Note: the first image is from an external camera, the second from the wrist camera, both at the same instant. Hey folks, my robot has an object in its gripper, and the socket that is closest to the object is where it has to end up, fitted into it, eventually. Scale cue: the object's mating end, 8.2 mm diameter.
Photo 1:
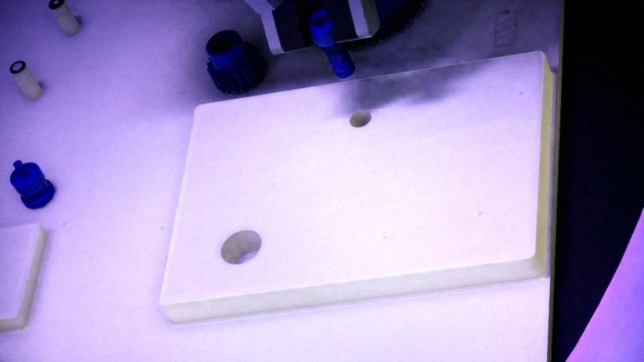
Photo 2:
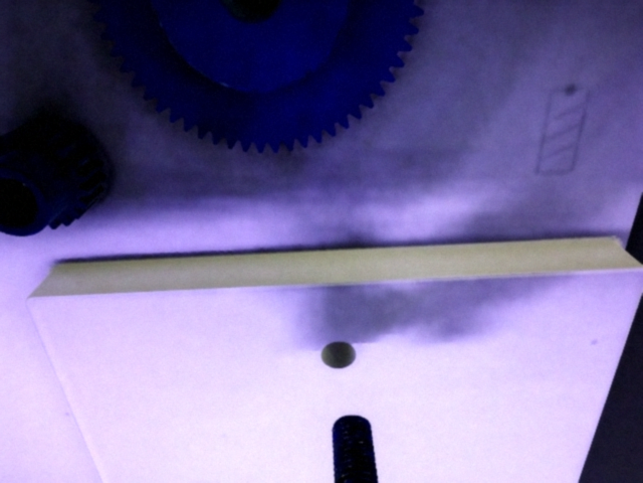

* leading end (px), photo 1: (345, 70)
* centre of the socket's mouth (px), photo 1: (360, 118)
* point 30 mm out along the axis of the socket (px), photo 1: (336, 68)
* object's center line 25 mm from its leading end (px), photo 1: (324, 27)
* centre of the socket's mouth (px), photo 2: (338, 355)
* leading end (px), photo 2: (351, 426)
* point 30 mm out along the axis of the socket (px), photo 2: (345, 457)
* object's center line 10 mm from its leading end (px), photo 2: (354, 469)
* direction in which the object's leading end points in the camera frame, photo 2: [0.00, -0.48, 0.88]
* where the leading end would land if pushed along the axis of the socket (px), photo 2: (344, 346)
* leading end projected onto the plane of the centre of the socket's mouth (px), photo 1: (364, 112)
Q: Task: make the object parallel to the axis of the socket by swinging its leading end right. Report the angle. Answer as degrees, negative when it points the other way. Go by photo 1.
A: -1
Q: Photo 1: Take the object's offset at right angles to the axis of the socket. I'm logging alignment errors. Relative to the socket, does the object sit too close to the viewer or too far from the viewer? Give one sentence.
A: It sits too far from the viewer.
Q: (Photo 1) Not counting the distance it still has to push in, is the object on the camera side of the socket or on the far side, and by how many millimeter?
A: On the far side, 2.0 mm.
